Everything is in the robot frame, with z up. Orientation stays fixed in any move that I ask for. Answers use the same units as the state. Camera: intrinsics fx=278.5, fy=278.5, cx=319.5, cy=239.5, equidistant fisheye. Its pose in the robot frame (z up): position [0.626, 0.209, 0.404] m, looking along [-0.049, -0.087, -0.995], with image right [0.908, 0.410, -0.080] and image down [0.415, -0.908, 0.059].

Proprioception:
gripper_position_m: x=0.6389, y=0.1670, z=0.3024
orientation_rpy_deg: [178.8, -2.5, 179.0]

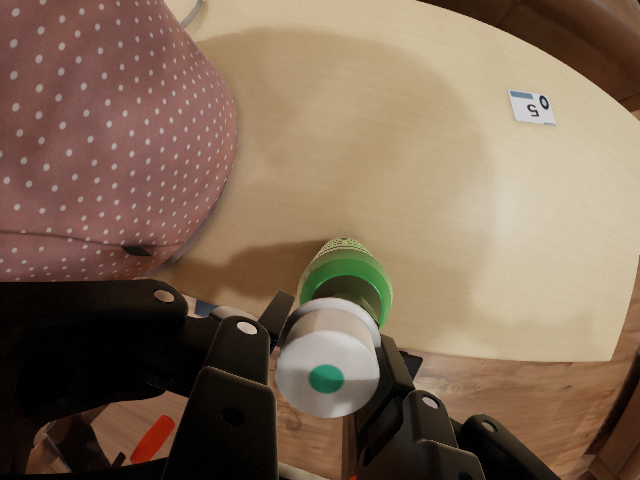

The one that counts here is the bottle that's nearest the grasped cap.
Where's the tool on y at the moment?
0.1670

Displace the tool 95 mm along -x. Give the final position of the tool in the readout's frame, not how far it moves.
x=0.5439, y=0.1670, z=0.3024

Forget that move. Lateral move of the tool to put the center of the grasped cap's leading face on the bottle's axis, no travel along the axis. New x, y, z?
x=0.6464, y=0.1658, z=0.3024
